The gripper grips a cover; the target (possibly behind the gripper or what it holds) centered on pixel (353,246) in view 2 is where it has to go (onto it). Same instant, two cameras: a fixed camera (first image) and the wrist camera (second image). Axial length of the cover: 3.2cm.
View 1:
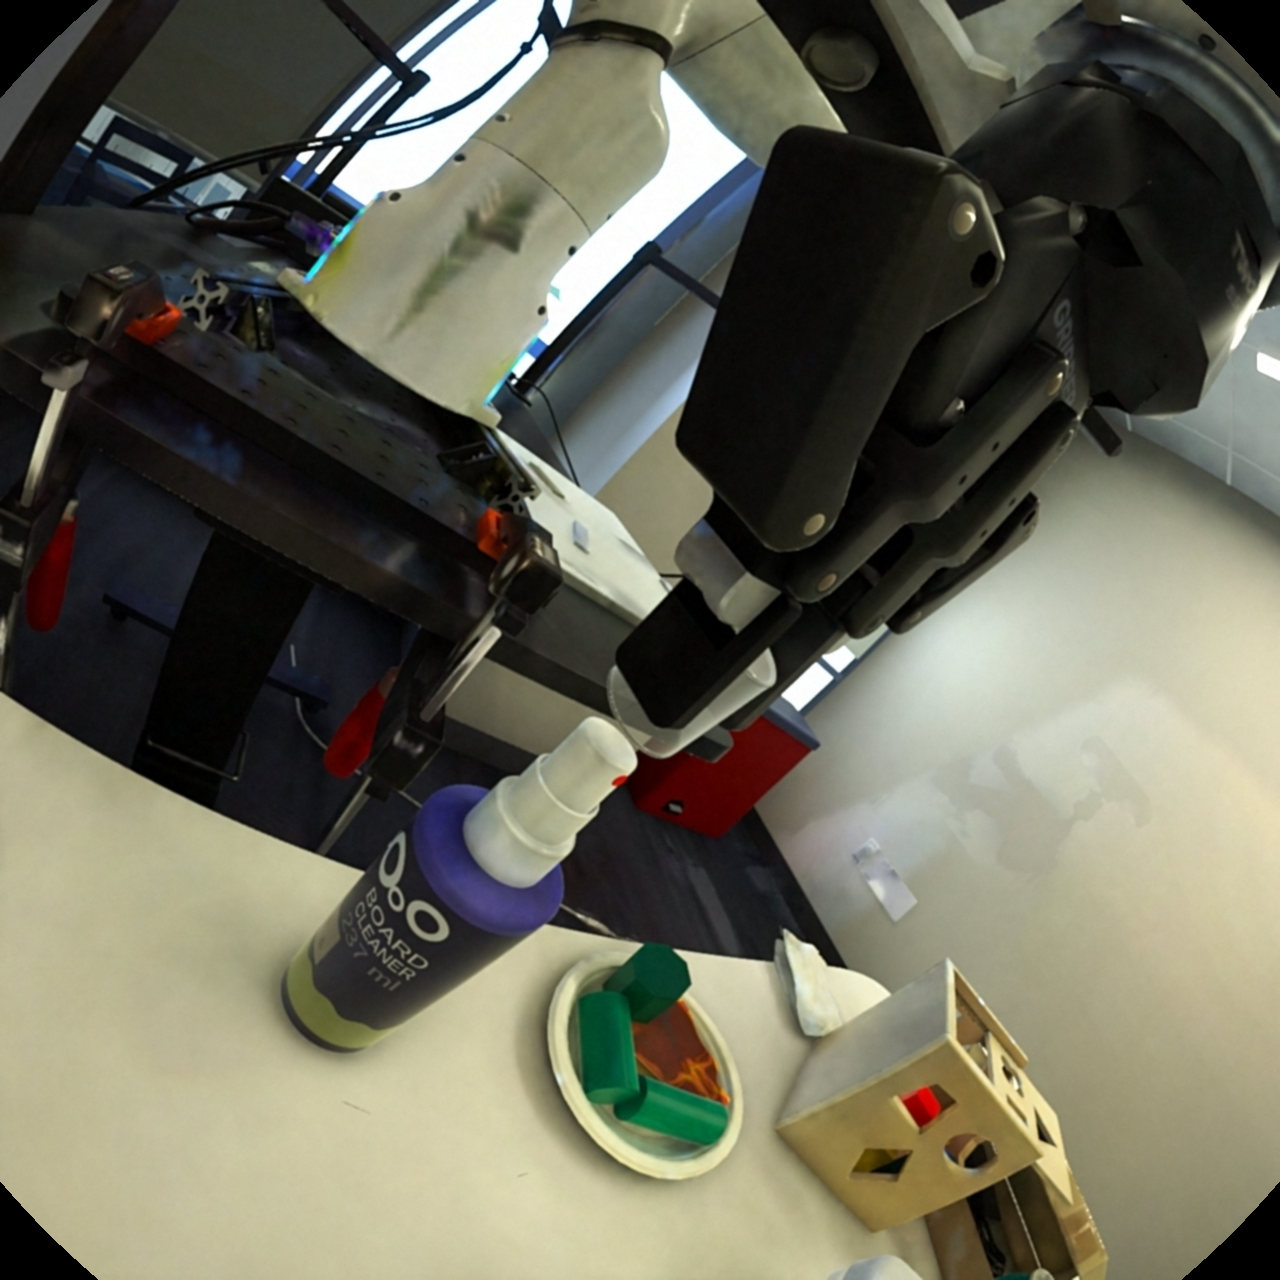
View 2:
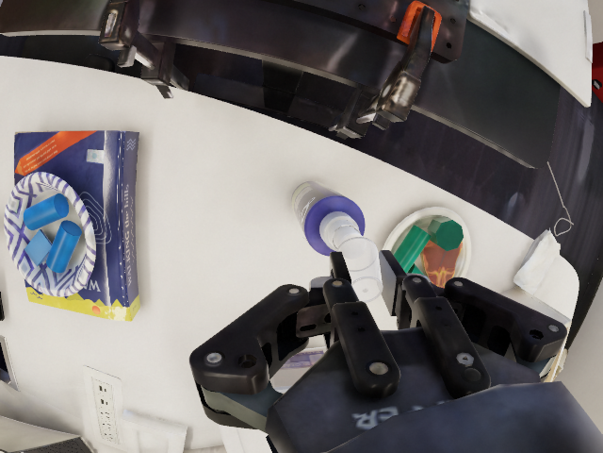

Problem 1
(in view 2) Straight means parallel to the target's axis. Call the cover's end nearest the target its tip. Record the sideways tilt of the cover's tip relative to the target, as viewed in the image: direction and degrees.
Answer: Right, 6°

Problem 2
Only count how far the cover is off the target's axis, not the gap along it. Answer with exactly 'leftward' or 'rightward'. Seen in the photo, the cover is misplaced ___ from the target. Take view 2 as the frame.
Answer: leftward

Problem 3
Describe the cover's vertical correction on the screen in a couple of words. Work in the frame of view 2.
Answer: Move it up

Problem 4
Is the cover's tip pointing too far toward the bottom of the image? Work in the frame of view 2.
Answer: No

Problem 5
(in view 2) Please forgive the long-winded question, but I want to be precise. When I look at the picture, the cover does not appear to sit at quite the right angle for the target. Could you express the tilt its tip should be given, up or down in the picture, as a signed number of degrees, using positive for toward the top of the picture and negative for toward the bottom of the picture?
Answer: -18°

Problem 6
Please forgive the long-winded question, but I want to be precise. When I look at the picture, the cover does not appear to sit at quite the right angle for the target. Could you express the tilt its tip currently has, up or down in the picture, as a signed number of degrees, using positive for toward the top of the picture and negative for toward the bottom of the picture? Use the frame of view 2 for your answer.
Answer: +18°
